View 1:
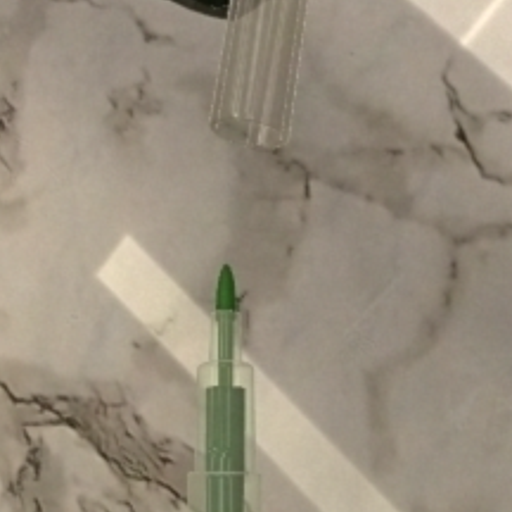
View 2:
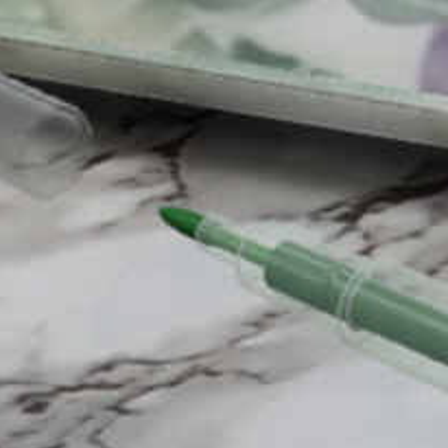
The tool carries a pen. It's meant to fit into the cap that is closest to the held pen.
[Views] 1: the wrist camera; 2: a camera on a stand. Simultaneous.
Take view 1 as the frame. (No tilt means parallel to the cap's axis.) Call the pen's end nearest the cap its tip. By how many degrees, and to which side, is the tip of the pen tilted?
8° to the left
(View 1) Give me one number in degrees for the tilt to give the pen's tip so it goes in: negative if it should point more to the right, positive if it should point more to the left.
-8°
